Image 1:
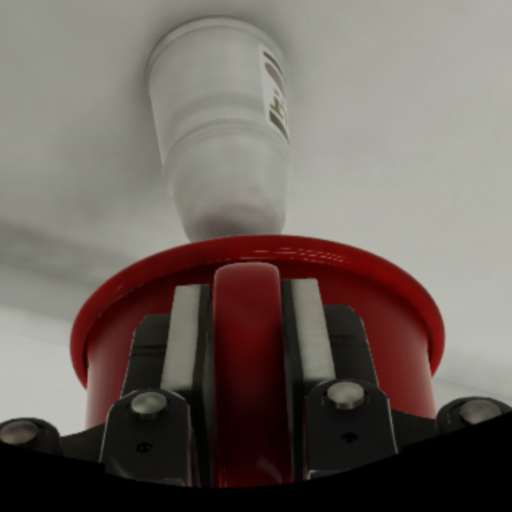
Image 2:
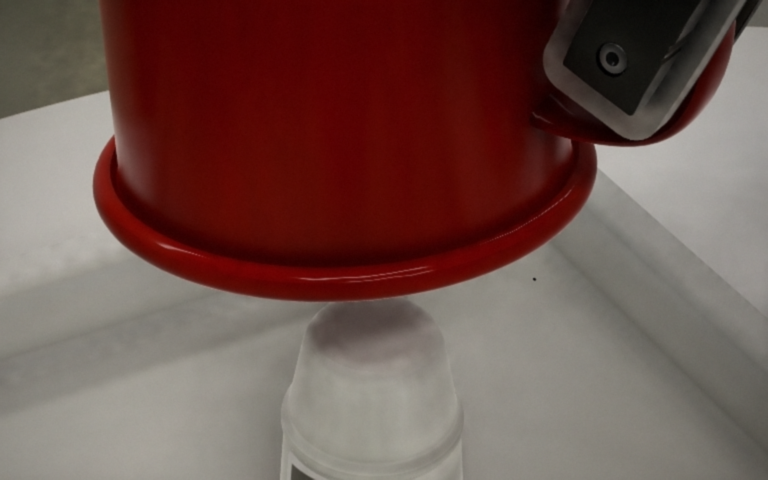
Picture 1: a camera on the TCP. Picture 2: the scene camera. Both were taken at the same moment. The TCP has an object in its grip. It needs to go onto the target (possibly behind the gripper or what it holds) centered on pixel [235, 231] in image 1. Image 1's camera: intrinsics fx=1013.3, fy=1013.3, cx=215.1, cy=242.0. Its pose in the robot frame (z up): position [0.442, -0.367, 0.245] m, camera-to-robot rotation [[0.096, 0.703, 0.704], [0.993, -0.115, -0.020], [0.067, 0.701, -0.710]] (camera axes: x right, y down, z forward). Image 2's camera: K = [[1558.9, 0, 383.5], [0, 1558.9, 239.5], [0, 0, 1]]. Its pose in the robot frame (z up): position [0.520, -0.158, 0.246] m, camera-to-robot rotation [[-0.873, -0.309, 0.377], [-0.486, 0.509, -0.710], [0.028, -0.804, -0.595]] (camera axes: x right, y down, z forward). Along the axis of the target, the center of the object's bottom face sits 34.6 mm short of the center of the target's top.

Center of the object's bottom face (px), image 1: (255, 344)
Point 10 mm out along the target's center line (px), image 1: (238, 258)
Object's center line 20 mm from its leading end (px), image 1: (258, 415)
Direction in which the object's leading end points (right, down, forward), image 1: [-0.01, -0.78, 0.63]
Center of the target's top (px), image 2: (374, 325)
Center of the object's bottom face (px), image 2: (346, 175)
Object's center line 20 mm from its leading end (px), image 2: (341, 75)
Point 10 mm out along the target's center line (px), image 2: (376, 285)
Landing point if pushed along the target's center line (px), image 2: (344, 320)
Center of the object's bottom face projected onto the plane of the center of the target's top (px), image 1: (243, 246)

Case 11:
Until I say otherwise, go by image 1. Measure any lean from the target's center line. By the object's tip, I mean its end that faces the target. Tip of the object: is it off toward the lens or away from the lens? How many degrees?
Toward the lens, 6.2°

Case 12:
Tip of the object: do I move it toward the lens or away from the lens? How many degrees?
Away from the lens, 6.2°

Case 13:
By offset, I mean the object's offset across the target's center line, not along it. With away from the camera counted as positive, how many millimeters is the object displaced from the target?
6.0 mm

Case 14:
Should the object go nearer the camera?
Yes

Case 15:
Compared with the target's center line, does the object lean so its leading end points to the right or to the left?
Right

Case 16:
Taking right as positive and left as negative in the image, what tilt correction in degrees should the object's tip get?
-3.7°
